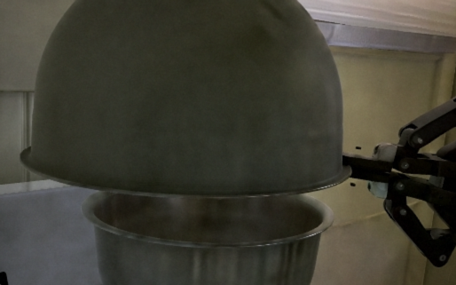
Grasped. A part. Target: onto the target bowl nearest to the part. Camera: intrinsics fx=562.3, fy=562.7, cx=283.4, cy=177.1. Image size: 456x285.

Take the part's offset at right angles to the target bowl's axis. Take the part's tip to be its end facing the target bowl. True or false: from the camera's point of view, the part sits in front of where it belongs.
True

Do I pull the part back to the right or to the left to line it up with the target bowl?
right

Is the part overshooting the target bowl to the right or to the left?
left

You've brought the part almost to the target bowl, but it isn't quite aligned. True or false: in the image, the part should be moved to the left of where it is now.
False
